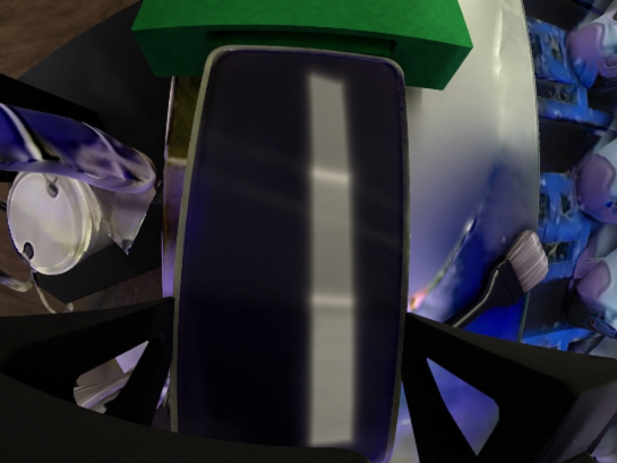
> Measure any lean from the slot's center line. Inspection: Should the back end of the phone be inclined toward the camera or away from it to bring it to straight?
The back end should be inclined 5° toward the camera.

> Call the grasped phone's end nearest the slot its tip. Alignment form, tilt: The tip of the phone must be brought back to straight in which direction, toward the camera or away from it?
The tip must be brought back 5° away from the camera.

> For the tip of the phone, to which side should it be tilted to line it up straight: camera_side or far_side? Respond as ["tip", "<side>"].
["tip", "far_side"]

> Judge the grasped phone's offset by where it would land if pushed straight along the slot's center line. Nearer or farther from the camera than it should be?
farther

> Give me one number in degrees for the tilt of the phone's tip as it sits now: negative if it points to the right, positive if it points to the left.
-2°

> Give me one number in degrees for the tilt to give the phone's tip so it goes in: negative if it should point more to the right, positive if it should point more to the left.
+2°

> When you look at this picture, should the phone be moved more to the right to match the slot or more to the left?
left

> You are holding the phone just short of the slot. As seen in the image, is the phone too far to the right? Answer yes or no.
Yes

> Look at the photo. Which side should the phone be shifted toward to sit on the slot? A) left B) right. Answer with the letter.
A
